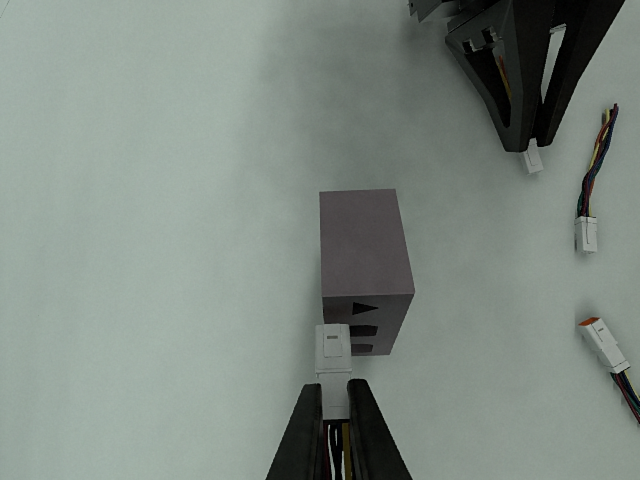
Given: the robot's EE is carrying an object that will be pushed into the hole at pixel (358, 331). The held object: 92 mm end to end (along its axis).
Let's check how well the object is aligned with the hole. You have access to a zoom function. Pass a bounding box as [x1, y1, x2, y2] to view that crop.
[220, 200, 500, 480]
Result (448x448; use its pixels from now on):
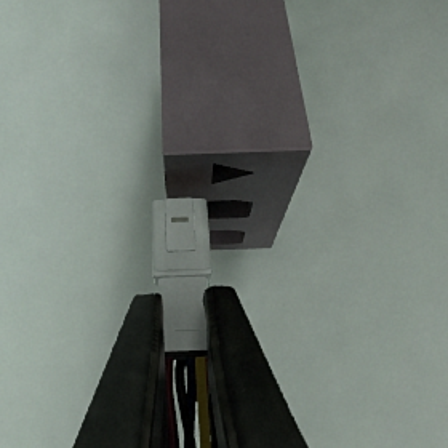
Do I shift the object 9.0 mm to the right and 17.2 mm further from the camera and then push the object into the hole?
Yes. It's already straight, so go ahead.
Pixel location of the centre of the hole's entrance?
[221, 209]
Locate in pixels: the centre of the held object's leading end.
[178, 205]
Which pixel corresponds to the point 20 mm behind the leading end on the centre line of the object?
[184, 314]
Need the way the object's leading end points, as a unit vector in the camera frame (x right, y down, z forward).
[-0.03, -0.83, 0.56]
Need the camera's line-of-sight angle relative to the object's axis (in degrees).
70
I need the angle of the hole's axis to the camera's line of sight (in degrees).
70
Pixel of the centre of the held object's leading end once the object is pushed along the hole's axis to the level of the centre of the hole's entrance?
[178, 181]
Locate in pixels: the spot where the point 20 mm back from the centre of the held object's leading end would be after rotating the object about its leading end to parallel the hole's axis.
[183, 314]
